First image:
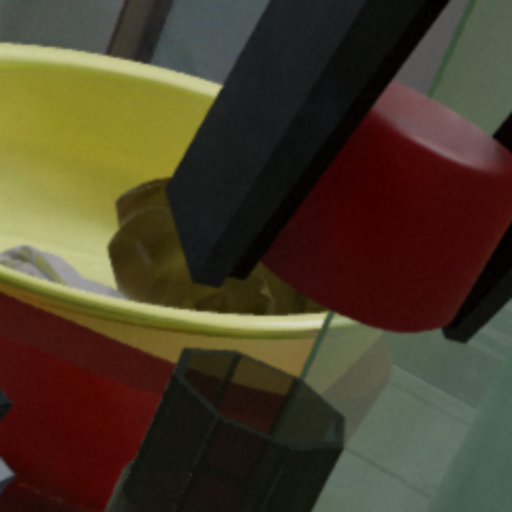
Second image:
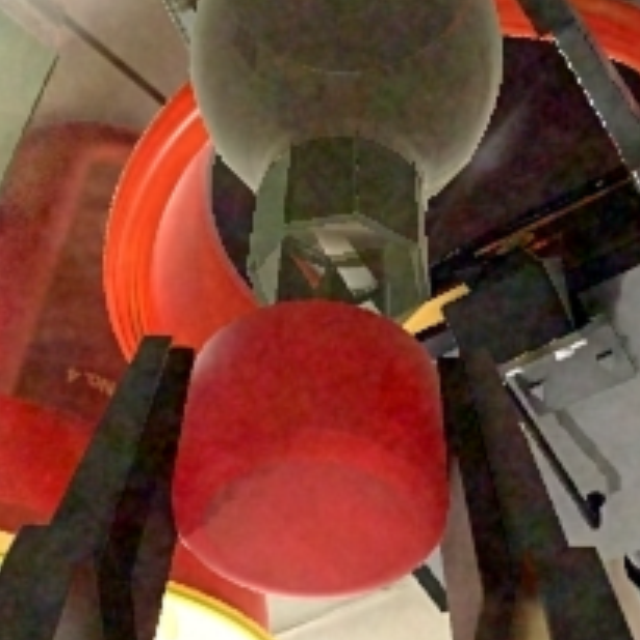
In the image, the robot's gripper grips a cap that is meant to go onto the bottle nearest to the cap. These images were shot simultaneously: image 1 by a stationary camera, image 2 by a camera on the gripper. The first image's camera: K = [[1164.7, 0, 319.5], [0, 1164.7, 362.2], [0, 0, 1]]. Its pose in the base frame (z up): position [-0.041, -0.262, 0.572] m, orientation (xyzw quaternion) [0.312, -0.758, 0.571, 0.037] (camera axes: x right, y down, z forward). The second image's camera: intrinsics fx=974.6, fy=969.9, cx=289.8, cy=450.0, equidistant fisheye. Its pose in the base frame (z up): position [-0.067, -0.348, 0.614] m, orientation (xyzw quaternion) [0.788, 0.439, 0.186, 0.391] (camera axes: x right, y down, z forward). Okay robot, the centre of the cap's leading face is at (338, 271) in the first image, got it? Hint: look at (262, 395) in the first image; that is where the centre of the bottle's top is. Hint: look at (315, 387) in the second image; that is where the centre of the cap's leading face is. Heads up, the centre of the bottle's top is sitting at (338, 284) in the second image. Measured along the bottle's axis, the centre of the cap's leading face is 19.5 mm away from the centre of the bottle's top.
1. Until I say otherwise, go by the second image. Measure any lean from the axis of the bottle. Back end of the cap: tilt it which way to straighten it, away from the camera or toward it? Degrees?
Away from the camera, 4.1°
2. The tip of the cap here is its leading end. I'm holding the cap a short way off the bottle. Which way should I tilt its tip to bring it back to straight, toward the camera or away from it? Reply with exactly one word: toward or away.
toward
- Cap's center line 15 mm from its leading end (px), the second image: (311, 476)
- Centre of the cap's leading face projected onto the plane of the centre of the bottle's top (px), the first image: (278, 397)
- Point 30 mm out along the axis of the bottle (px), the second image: (334, 451)
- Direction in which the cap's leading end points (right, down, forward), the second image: [0.05, -0.73, 0.68]
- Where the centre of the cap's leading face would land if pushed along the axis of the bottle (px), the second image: (319, 285)
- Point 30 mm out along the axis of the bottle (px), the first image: (358, 195)
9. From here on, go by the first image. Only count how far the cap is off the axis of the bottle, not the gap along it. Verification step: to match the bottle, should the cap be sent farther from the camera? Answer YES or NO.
NO
